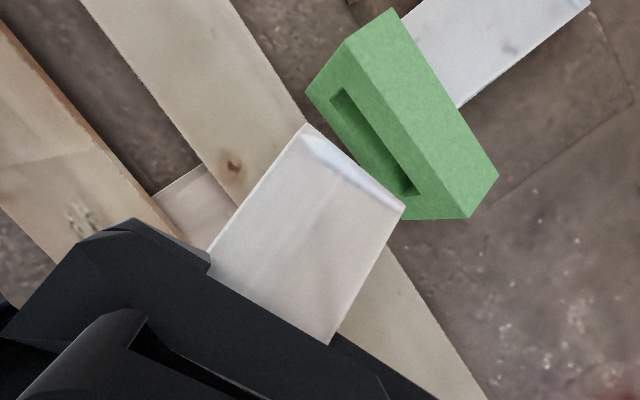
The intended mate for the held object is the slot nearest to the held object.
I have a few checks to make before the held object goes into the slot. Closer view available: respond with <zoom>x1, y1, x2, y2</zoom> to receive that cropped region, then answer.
<zoom>130, 0, 520, 390</zoom>
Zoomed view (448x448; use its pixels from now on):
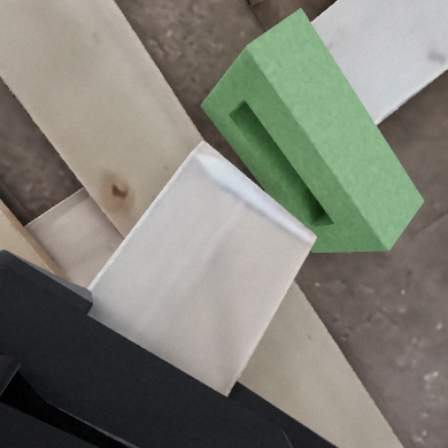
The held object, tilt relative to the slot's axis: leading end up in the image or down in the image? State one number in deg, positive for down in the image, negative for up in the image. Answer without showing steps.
-12
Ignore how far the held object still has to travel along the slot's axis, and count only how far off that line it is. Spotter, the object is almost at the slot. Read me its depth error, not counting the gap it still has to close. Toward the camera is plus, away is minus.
+2.1 mm
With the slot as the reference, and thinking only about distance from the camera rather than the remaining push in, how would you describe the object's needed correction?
Further from the camera
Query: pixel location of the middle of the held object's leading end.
(258, 193)
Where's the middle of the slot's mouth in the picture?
(281, 169)
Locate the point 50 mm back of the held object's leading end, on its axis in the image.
(206, 274)
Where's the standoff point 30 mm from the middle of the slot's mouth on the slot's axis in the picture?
(246, 203)
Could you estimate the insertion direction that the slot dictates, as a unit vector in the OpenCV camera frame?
[0.67, -0.65, 0.35]
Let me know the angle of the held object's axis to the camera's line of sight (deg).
64°
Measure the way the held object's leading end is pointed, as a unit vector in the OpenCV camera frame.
[0.53, -0.80, 0.29]
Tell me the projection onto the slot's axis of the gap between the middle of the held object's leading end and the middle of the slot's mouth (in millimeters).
21.9 mm
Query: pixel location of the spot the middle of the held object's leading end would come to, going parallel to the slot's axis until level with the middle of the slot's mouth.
(284, 168)
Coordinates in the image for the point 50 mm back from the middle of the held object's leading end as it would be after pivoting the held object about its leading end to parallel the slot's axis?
(190, 259)
